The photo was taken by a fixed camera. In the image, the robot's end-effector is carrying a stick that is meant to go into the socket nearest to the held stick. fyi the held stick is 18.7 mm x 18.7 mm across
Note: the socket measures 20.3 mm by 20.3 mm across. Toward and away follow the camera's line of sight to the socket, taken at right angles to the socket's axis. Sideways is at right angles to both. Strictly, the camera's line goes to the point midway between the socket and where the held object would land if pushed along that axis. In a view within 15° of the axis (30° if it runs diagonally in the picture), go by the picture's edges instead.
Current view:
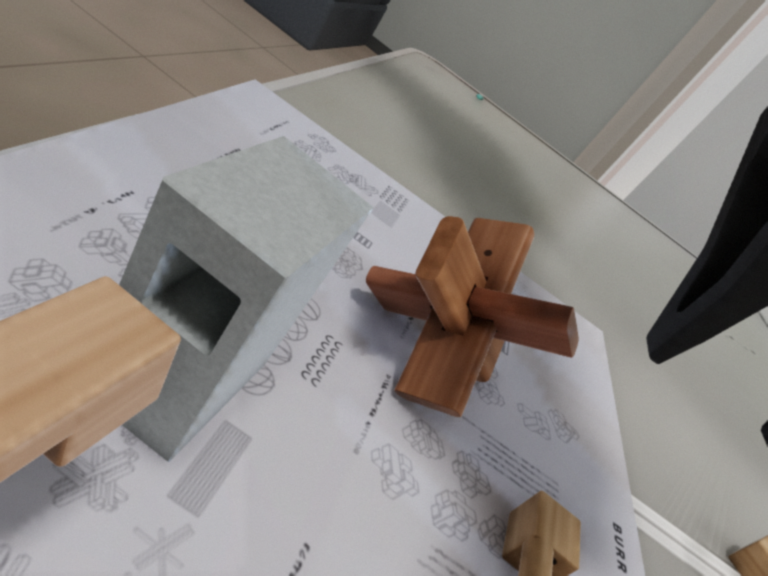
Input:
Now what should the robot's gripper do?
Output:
Swing the stick's tail end 4° toward the bottom of the picture and 4° to the near side, pivoting on its leading end. Roll it 4° clockwise, as seen from its tail end. Shift the stick 5 mm to the far side. Then slide it straight in.
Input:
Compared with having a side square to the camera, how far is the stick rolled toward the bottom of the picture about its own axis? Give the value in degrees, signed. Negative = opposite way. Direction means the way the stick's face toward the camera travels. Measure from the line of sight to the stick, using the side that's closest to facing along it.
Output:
-27
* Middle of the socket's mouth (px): [189, 301]
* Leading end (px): [134, 337]
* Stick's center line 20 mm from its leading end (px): [33, 395]
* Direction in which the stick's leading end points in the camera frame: [0.41, -0.38, 0.83]
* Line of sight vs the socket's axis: 47°
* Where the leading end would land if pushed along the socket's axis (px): [203, 292]
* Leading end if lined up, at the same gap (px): [120, 348]
